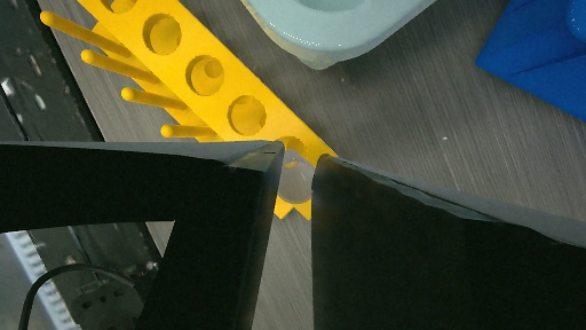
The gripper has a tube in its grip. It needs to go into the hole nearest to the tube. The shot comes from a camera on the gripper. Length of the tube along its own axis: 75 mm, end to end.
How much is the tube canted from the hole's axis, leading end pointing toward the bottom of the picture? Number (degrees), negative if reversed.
1

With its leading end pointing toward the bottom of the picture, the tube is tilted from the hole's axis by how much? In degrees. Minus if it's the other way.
1

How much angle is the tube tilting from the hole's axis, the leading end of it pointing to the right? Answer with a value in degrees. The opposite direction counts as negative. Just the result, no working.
-5

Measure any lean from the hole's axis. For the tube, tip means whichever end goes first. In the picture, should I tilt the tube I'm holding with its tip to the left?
No

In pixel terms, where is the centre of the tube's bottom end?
[289, 159]

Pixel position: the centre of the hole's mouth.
[288, 155]

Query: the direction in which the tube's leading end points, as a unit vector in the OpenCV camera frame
[-0.04, -0.10, 0.99]

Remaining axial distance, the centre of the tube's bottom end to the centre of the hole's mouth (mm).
Unclear when looking along the axis: about 1 to 16 mm. A side view would help.

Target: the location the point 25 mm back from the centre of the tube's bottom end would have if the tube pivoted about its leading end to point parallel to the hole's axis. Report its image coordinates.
[285, 164]

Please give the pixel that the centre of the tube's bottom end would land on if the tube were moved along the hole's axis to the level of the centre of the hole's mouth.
[289, 158]
